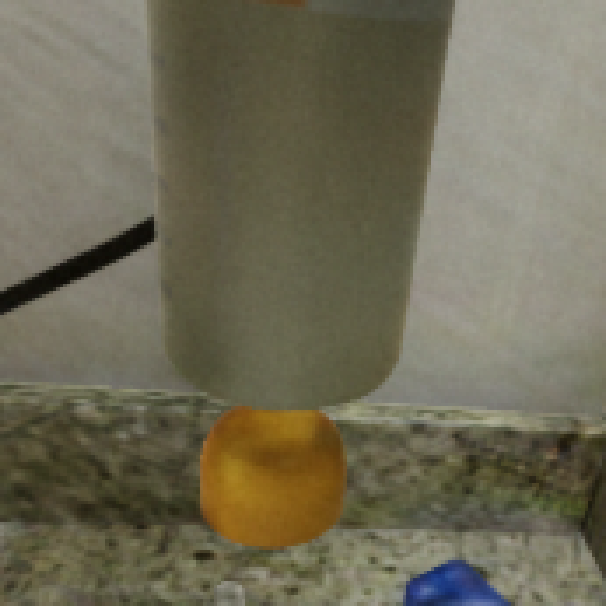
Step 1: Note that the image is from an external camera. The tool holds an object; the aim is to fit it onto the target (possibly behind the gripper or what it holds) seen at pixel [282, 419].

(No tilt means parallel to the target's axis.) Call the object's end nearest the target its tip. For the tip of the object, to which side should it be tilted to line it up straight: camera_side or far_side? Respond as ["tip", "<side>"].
["tip", "camera_side"]
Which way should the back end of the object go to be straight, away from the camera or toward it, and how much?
Away from the camera, 3 degrees.
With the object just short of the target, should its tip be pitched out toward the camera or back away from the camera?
Out toward the camera
